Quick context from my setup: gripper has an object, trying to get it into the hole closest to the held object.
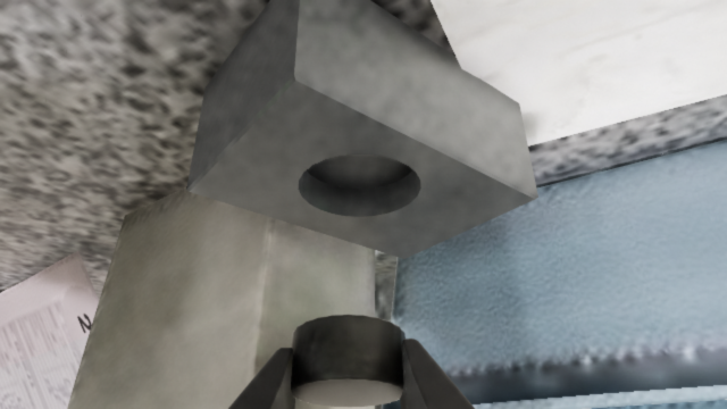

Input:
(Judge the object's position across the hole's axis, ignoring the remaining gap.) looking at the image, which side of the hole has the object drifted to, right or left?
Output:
left
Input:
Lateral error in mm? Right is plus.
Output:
-2.5 mm
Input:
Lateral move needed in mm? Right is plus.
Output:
2.5 mm
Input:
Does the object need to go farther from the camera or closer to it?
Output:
Closer to the camera, by 16.6 mm.
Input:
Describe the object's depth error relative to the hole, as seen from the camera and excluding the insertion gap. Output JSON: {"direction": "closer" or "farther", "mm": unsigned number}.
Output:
{"direction": "farther", "mm": 16.6}
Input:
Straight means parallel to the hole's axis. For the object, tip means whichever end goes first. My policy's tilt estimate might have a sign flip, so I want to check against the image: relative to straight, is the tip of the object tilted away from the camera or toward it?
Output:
The tip is tilted away from the camera.
